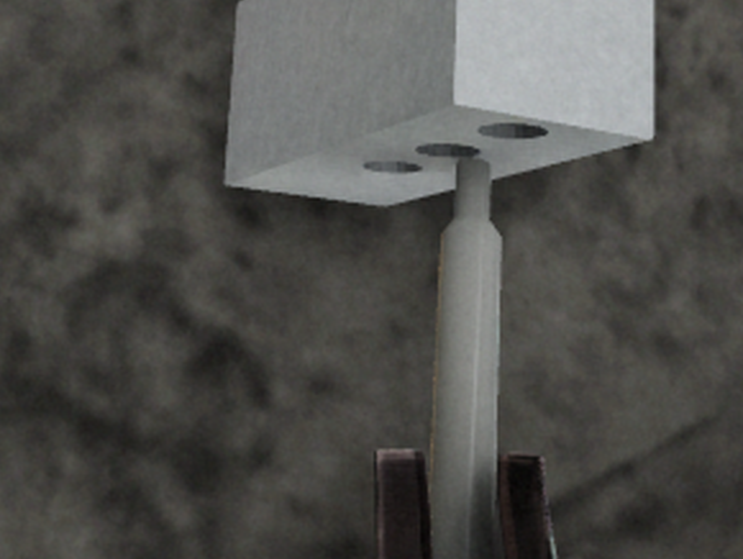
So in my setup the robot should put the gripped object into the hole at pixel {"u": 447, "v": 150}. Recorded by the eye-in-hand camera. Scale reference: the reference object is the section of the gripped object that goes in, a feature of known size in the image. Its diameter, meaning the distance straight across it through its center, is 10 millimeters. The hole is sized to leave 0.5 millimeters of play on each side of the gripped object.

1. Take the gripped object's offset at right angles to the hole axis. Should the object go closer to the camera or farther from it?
Closer
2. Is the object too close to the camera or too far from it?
Too far
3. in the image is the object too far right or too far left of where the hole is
too far right
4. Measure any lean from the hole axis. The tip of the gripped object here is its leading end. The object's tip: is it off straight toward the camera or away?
Away, by 14°.
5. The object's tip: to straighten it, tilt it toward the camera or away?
Toward, by 14°.
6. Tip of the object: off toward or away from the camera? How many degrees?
Away, 14°
